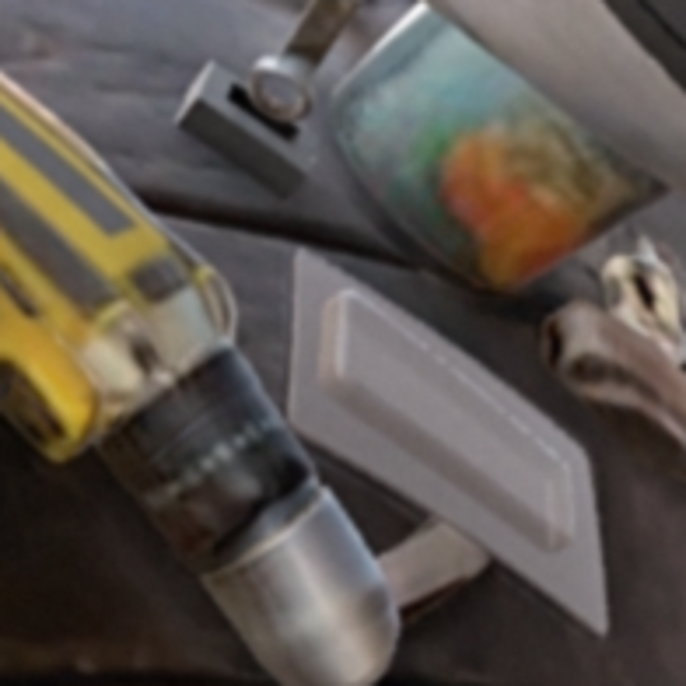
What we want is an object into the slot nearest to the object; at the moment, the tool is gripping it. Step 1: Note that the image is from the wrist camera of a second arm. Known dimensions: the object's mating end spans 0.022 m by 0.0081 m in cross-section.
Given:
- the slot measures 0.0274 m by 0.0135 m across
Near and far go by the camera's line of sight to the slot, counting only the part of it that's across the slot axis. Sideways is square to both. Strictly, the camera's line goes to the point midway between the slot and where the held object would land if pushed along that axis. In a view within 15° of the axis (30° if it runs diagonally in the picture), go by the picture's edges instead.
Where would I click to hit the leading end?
(268, 110)
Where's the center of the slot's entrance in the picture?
(264, 114)
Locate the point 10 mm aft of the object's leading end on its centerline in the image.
(280, 92)
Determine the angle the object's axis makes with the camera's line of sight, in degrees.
57
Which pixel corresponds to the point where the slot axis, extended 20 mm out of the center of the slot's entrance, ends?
(293, 81)
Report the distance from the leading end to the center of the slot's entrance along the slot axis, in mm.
3.0
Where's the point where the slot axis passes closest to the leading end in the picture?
(268, 109)
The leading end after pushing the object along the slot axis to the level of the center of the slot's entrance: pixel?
(264, 114)
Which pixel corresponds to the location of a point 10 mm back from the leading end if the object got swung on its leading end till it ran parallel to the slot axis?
(283, 93)
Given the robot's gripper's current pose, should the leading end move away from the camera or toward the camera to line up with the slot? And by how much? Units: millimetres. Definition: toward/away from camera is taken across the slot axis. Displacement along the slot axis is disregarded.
Can't tell exactly from this view: somewhere between 2.0 mm toward and 10.0 mm away. I'd look again from closer, or from another side.
